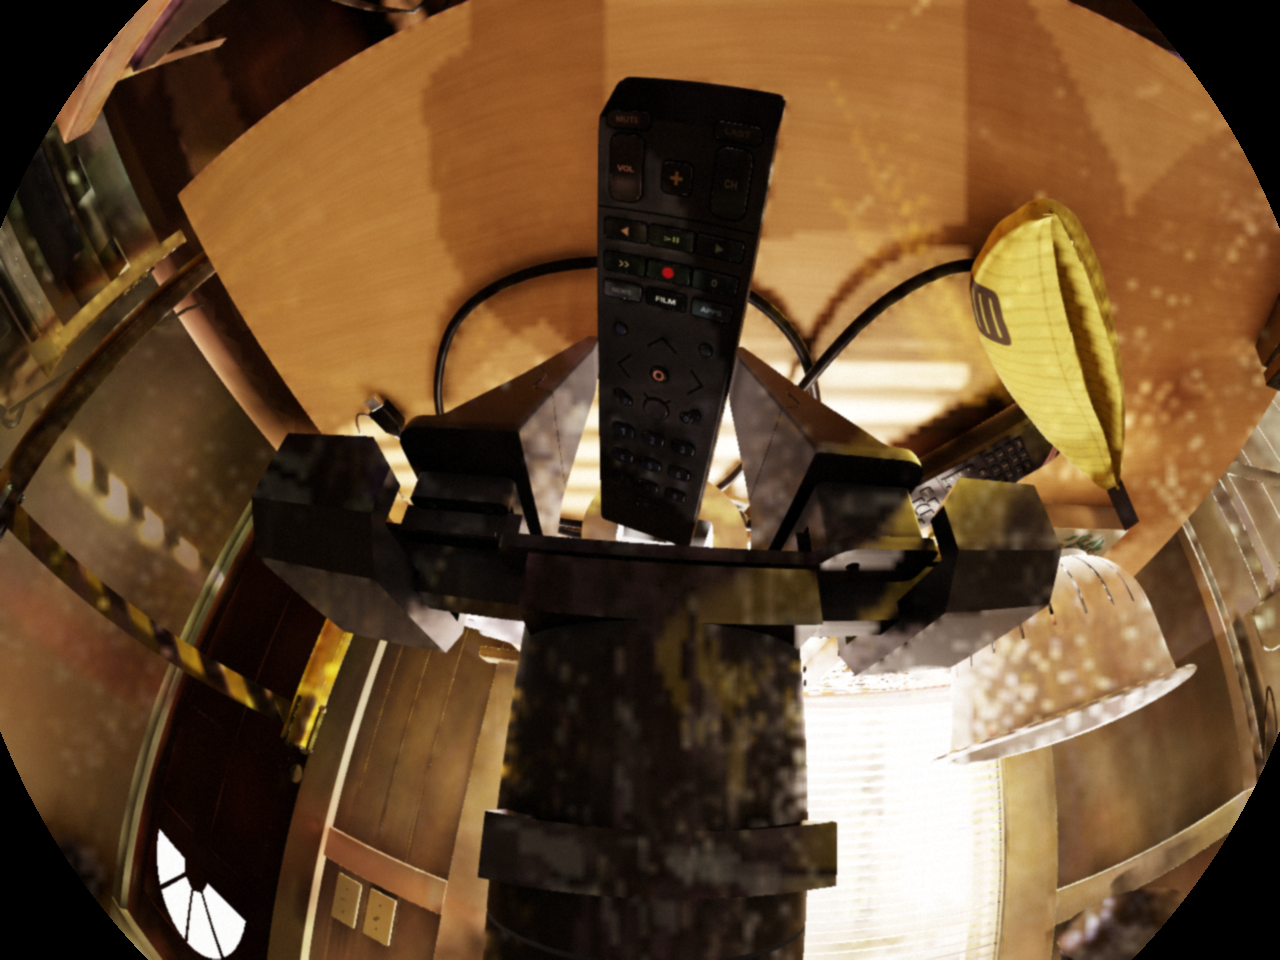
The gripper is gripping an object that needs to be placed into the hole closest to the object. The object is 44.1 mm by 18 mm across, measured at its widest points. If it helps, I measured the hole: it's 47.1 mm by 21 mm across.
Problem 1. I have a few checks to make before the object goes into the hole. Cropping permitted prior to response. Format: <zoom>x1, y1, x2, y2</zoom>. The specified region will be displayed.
<zoom>380, 250, 890, 760</zoom>
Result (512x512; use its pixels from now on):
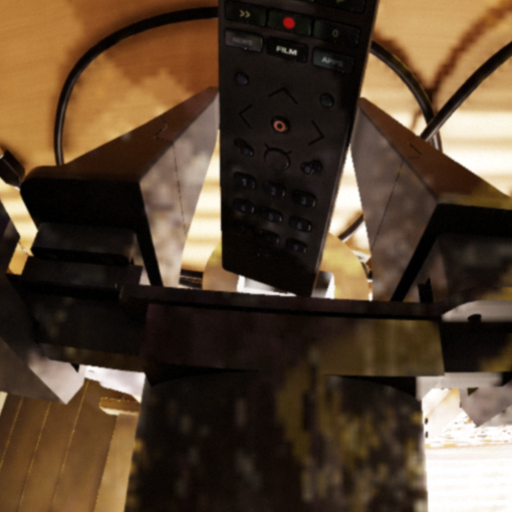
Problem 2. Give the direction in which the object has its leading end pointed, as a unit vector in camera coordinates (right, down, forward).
[-0.05, 0.64, 0.77]
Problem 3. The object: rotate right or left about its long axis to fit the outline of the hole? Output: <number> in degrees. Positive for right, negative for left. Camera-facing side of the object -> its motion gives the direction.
12
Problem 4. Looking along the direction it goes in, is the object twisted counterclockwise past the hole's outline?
No.
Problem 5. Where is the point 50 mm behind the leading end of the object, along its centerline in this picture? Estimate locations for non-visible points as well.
(279, 198)
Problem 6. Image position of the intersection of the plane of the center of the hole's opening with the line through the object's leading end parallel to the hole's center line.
(269, 281)
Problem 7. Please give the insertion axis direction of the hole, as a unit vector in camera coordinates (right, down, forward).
[-0.07, 0.63, 0.77]
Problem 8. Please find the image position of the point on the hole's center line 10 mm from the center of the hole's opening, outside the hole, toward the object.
(289, 271)
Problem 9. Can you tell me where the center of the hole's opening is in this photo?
(287, 282)
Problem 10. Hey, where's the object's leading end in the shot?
(271, 271)
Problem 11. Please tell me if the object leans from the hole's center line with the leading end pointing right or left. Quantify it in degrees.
Right, 1 degree
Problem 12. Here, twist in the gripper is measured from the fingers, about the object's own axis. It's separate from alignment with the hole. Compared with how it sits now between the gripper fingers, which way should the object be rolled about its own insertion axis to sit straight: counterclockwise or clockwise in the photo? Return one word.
counterclockwise
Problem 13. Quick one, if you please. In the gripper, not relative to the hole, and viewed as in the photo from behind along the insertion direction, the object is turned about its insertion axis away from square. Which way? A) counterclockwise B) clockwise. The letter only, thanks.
B
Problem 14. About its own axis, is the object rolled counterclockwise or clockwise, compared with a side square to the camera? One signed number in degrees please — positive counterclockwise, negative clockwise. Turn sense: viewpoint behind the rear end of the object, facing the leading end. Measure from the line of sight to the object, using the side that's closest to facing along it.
-15
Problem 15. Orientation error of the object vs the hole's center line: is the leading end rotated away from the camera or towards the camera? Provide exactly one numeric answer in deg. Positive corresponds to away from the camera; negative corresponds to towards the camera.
0
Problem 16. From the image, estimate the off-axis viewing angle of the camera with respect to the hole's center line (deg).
34 degrees
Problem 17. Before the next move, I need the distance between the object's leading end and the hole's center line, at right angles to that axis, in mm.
9 mm
